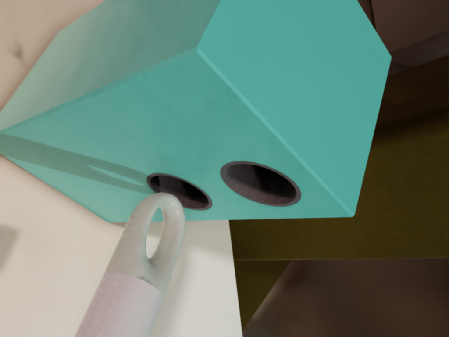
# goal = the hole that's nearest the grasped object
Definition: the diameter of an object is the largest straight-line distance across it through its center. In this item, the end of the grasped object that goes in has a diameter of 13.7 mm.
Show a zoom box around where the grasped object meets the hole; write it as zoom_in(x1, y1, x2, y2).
zoom_in(40, 67, 310, 337)
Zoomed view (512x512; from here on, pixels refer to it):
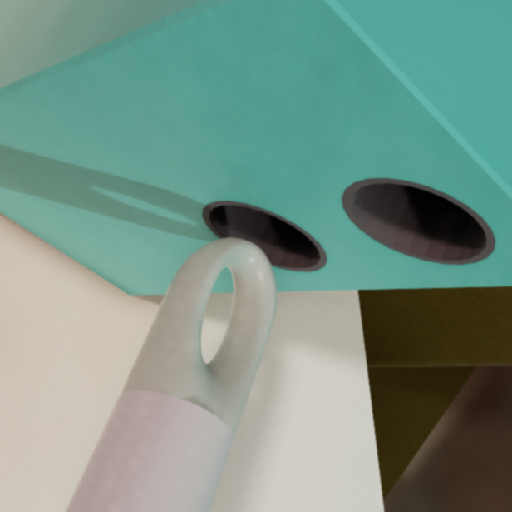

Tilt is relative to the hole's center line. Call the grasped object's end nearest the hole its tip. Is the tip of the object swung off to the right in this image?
No.

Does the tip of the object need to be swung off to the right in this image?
Yes.

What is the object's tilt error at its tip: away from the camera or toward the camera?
The tip is off by 12° away from the camera.

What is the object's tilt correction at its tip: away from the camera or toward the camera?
The tip needs 12° toward the camera.
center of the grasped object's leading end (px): (245, 246)
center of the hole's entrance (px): (264, 238)
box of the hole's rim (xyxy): [209, 205, 320, 268]
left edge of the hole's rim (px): (209, 213)
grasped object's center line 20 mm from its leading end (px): (190, 384)
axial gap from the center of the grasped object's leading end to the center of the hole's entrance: 2.0 mm
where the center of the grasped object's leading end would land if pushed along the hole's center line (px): (251, 233)
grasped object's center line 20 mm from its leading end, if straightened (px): (178, 392)
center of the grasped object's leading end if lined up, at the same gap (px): (258, 251)
